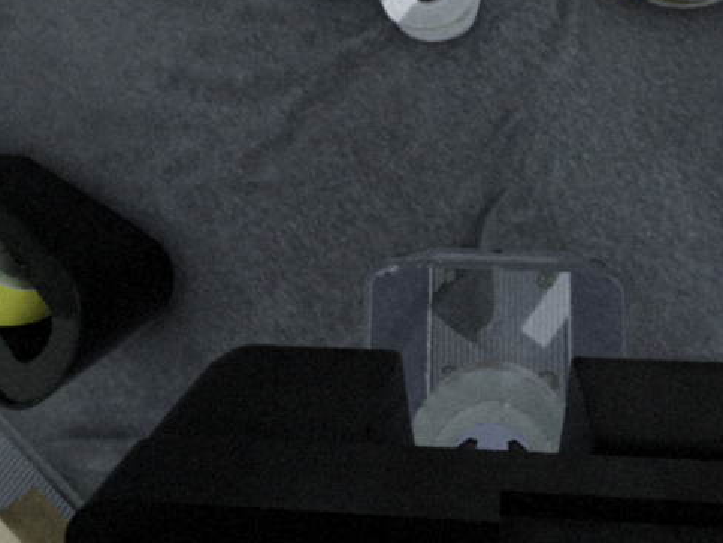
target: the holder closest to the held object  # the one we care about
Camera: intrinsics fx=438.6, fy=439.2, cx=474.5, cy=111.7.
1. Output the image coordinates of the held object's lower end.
(494, 455)

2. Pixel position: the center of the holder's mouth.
(493, 404)

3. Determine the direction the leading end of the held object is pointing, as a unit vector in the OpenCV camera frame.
[0.08, 0.37, 0.92]

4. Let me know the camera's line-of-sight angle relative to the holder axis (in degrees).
28

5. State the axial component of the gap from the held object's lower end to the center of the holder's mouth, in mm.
20.8

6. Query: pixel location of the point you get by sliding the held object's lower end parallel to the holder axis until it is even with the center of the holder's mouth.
(496, 417)

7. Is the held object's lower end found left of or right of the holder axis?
Right

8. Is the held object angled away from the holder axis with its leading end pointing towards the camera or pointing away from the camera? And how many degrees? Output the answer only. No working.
16° away

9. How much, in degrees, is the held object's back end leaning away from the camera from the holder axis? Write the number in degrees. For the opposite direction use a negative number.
-16

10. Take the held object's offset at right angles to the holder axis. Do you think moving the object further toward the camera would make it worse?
No
